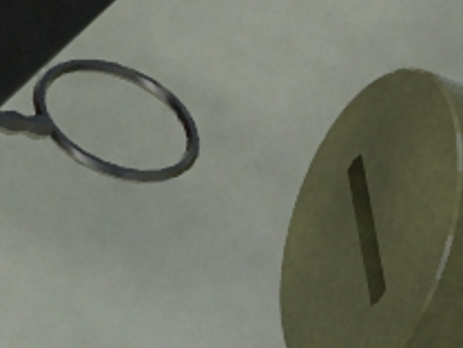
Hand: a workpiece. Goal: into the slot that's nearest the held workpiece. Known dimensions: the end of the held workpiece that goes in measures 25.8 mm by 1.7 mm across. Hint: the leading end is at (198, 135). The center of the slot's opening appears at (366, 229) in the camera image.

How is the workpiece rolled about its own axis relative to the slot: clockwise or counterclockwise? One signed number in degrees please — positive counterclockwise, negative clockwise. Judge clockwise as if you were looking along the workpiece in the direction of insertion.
+6
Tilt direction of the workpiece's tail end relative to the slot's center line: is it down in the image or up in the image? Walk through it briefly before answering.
Leading end at (198, 135)
20 mm back along its center line: (71, 112)
If it were straight, that would be at (79, 97)
The difference has a component of 16.2 px down in the image
At about 6.91 px/mm, that's 16.2 / 6.91 = 2.3 mm
Its tail end leans asin(2.3 / 20) = 7° that way, so its leading end points up in the image
=> down
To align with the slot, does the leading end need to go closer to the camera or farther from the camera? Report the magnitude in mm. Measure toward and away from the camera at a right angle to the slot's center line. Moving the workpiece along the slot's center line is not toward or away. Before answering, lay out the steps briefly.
Leading end at (198, 135), slot at (366, 229)
Gap along the axis ≈ 32.9 mm
Pushed straight in, it lands at (388, 195)
Its miss has a component of 11.2 px closer to the camera
Scale that way ≈ 3.16 px/mm
Offset = 11.2 / 3.16 = 3.5 mm
=> farther, 3.5 mm
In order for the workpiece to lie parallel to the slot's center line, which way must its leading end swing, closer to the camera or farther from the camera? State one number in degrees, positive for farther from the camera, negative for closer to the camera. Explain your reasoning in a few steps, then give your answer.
If it were straight, the workpiece would be seen about 64° from end-on
It's seen about 69° from end-on
Its tail end leans 69 - 64 = 5° farther from the camera, so its leading end points closer to the camera
=> +5
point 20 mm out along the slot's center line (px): (251, 193)
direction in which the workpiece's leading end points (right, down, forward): [0.94, 0.18, 0.30]
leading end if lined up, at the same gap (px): (176, 170)
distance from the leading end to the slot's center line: 6.8 mm
